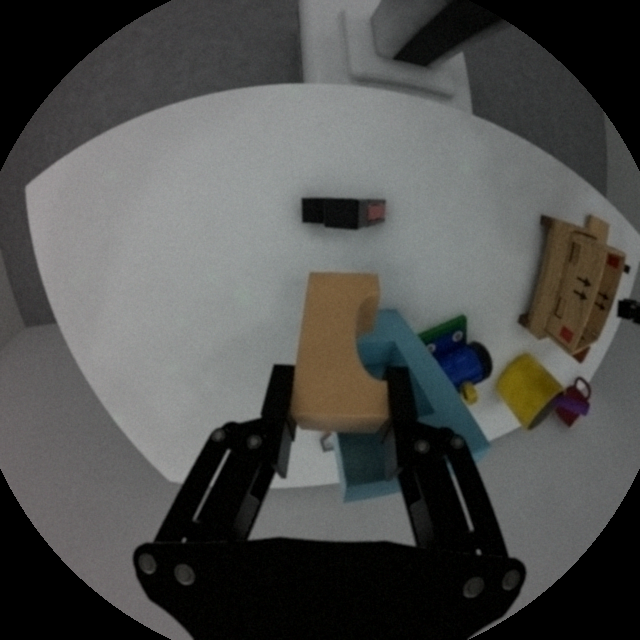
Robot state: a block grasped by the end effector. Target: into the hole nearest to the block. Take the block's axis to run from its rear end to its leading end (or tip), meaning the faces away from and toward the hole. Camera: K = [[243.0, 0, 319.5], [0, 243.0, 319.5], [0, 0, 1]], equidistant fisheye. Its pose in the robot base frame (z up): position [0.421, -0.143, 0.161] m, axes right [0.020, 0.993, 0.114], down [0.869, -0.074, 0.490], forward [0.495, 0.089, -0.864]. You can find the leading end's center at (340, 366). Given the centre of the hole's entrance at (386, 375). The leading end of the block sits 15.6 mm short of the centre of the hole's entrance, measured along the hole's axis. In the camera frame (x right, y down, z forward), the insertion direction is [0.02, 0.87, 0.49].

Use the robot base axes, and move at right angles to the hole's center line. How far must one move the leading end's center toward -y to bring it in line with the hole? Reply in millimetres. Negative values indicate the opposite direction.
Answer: -26
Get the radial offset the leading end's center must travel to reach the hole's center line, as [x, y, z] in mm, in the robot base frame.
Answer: [0.0, 26.3, -6.4]
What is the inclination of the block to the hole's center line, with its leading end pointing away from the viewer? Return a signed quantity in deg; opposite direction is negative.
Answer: 24
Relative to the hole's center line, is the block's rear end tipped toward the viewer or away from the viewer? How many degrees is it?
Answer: toward, 24 degrees
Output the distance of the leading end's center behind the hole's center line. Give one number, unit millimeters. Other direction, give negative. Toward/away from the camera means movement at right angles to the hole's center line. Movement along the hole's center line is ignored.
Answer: -15
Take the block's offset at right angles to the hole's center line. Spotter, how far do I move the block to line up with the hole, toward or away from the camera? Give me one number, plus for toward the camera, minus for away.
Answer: -15 mm
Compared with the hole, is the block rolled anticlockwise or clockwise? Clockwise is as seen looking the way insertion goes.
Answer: clockwise
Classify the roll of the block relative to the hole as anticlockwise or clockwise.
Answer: clockwise
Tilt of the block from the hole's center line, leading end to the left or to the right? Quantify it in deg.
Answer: left, 3 degrees
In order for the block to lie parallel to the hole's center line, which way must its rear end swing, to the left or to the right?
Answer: left
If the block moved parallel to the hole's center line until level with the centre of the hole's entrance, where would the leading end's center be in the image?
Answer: (339, 390)
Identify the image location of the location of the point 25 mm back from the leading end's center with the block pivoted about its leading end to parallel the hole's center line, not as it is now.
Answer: (342, 316)
